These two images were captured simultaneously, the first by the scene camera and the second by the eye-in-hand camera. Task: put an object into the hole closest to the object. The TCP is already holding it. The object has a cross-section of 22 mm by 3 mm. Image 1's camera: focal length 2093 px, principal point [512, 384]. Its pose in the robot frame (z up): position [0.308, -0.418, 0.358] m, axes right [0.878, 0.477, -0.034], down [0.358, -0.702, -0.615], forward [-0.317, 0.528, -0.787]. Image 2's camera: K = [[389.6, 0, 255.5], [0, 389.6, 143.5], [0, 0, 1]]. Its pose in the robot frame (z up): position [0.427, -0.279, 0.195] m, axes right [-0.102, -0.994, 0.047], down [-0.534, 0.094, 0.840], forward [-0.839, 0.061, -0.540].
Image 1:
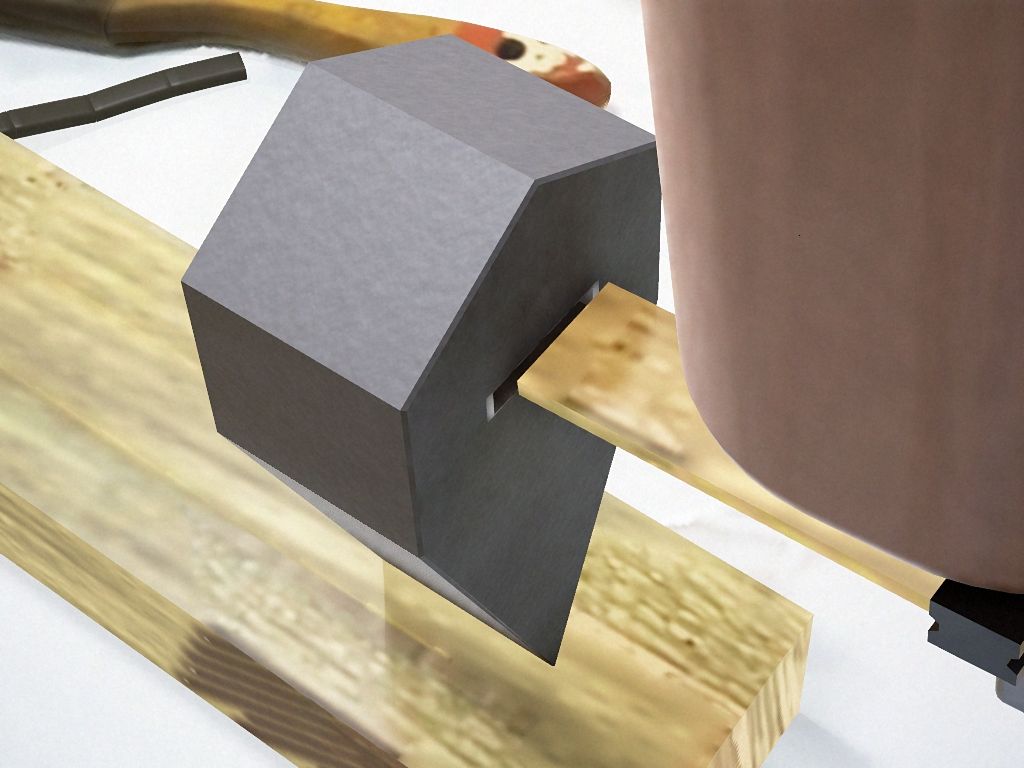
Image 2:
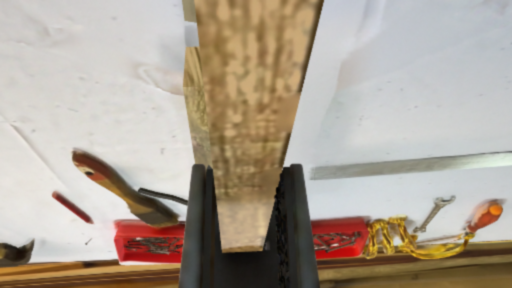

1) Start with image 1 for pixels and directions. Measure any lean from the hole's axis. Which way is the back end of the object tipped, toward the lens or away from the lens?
Toward the lens
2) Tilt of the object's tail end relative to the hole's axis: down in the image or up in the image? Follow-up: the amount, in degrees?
2° up
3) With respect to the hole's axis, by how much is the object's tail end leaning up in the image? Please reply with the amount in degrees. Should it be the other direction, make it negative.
2
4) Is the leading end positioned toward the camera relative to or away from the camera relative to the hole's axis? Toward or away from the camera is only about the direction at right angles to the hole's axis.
Toward
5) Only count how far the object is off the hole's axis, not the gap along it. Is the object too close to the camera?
Yes.
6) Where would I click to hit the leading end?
[564, 337]
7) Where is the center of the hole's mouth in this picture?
[544, 349]
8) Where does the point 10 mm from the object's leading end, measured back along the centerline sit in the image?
[622, 366]
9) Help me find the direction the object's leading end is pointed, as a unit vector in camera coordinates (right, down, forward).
[-0.79, -0.42, 0.44]
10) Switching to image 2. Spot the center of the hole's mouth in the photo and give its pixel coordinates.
[245, 245]
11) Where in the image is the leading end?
[242, 249]
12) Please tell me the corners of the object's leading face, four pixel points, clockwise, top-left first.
[222, 247], [261, 245], [262, 250], [222, 252]
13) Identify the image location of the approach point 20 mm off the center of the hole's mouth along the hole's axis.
[246, 233]
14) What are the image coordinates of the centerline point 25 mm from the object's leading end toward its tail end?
[243, 236]
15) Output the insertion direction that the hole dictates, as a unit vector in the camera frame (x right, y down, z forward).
[-0.04, 0.54, 0.84]
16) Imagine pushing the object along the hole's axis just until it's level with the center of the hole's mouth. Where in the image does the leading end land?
[242, 250]
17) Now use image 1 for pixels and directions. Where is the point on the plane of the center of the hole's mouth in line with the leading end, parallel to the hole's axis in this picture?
[551, 330]
